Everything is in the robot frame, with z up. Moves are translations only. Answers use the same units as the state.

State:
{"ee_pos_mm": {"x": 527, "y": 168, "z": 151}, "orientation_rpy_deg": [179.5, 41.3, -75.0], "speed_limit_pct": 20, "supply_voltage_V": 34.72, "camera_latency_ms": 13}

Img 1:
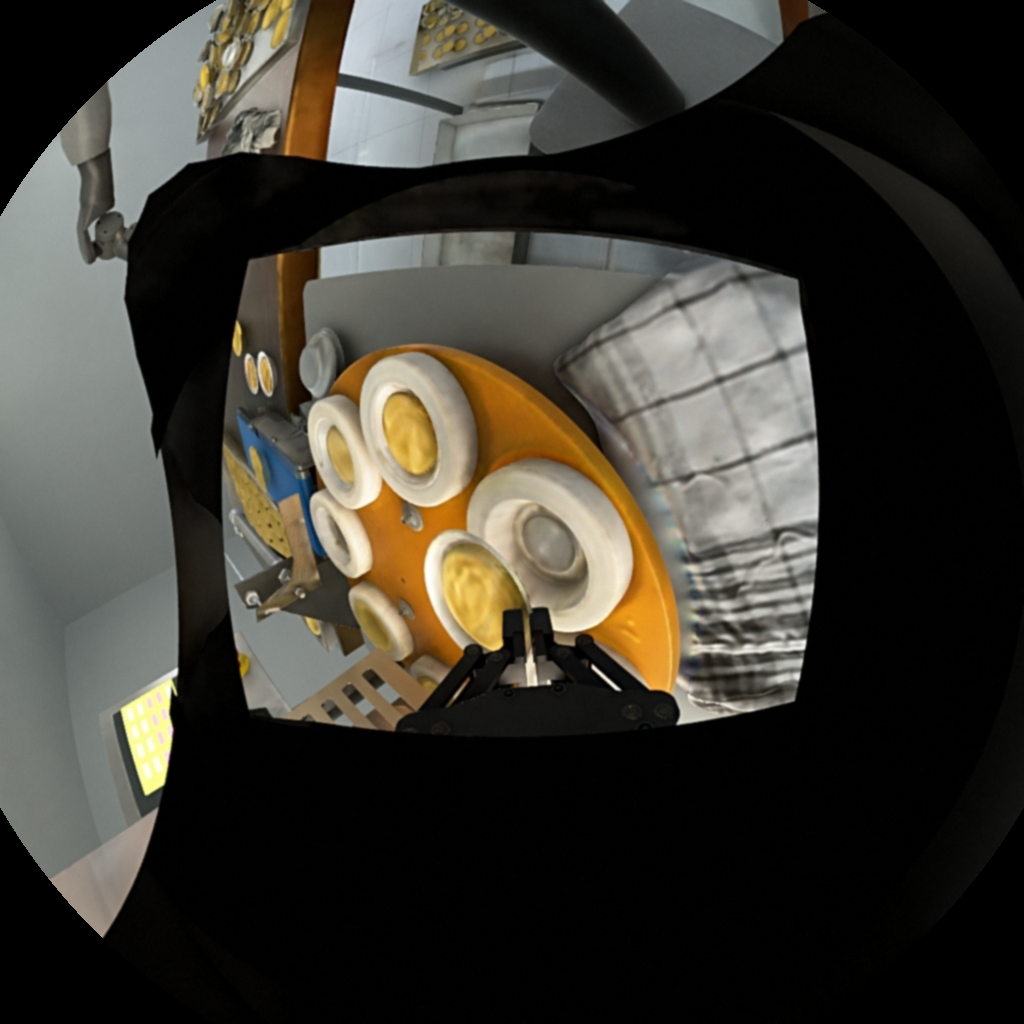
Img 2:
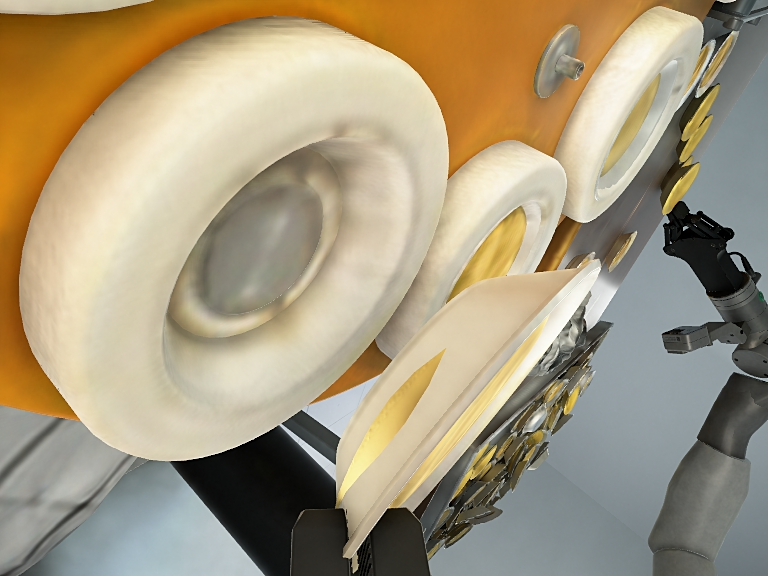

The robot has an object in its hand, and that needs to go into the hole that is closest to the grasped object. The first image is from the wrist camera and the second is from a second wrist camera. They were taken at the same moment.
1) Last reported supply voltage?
34.72 V
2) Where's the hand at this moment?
{"x": 527, "y": 168, "z": 151}
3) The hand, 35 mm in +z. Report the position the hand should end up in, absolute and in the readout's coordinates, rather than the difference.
{"x": 527, "y": 168, "z": 186}
